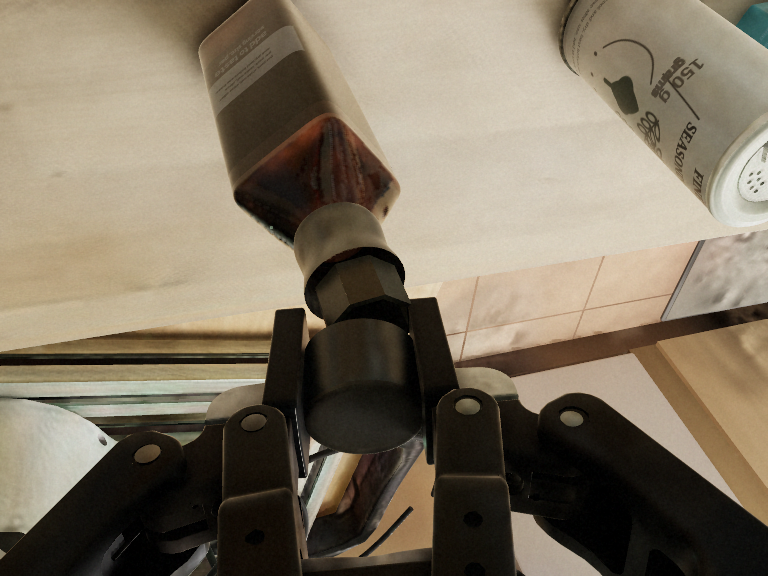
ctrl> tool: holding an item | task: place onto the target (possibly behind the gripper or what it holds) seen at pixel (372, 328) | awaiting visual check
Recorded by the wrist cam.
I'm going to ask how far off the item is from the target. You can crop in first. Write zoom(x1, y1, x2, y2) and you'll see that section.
zoom(250, 260, 450, 460)
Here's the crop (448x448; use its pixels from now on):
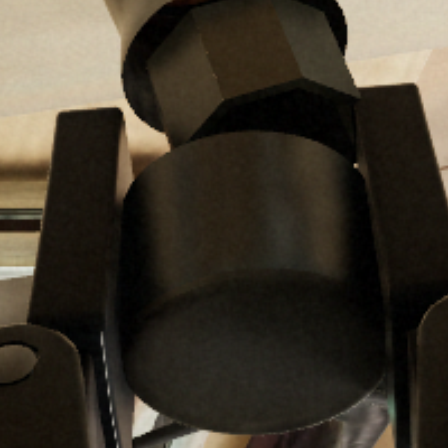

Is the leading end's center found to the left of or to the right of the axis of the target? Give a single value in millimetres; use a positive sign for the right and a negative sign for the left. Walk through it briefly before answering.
Leading end at [248, 217], target at [273, 153]
Gap along the axis ≈ 6.4 mm
Pushed straight on, it lands at [232, 172]
Its miss has a component of 45.4 px to the left
Scale that way ≈ 9.31 px/mm
Offset = 45.4 / 9.31 = 4.9 mm
Answer: -4.9

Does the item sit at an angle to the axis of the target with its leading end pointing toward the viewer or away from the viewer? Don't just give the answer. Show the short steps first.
Leading end at [248, 217]
10 mm back along its center line: [252, 294]
If it were straight, that would be at [274, 291]
The difference has a component of 3.2 px toward the viewer
At about 5.75 px/mm, that's 3.2 / 5.75 = 0.6 mm
Its rear end leans asin(0.6 / 10) = 3° that way, so its leading end points away from the viewer
Answer: Away

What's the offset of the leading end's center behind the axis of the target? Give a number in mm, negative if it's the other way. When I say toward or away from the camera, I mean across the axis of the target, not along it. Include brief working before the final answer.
Leading end at [248, 217], target at [273, 153]
Gap along the axis ≈ 6.4 mm
Pushed straight on, it lands at [232, 172]
Its miss has a component of 4.5 px away from the viewer
Scale that way ≈ 5.92 px/mm
Offset = 4.5 / 5.92 = 0.8 mm
Answer: 0.8

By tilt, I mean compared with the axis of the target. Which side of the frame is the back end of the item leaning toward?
Left

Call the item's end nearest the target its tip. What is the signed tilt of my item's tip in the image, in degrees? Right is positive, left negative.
12°
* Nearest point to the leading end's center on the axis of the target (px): [290, 197]
